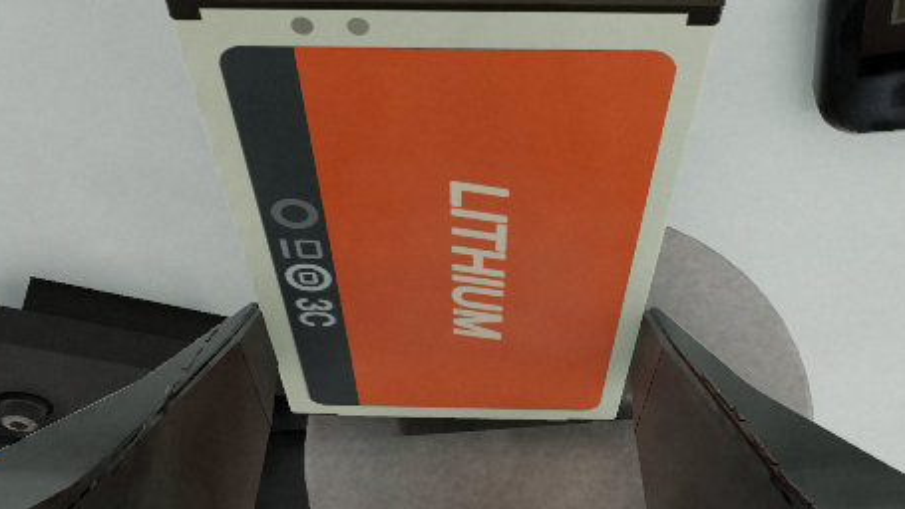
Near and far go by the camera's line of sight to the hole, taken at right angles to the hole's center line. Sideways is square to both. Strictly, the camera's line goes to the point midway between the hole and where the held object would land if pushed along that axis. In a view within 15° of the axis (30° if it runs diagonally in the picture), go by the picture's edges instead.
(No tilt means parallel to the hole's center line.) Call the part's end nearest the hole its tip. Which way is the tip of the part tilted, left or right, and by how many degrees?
Left, 13 degrees
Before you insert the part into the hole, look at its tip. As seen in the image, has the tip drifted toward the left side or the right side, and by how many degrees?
The left side, 13 degrees
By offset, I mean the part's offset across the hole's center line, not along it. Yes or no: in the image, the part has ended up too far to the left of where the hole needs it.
Yes
